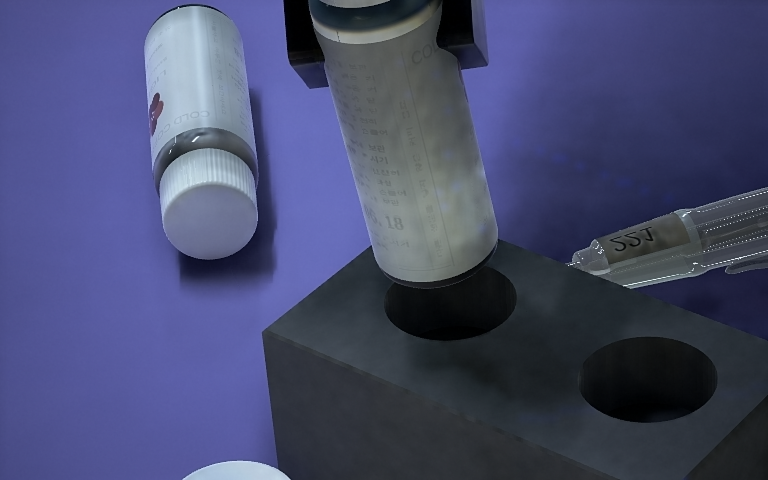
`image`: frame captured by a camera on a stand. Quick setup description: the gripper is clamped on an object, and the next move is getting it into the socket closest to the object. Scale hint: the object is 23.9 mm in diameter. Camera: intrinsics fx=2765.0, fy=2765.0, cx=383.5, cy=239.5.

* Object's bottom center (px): (438, 252)
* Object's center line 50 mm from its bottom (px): (385, 38)
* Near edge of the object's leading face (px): (442, 291)
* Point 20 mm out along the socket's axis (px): (444, 215)
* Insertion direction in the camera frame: [0.07, 0.82, 0.57]
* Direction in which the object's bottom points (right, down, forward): [0.20, 0.77, 0.61]
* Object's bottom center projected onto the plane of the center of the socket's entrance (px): (443, 308)
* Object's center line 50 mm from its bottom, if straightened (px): (421, 25)
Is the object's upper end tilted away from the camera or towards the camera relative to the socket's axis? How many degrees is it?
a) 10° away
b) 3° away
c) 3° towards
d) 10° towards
c
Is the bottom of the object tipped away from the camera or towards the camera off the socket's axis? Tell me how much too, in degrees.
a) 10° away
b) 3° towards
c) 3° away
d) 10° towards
c
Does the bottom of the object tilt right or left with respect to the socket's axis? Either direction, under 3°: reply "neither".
Right
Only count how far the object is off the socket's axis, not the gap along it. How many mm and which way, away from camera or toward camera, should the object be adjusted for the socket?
2.6 mm away from the camera.
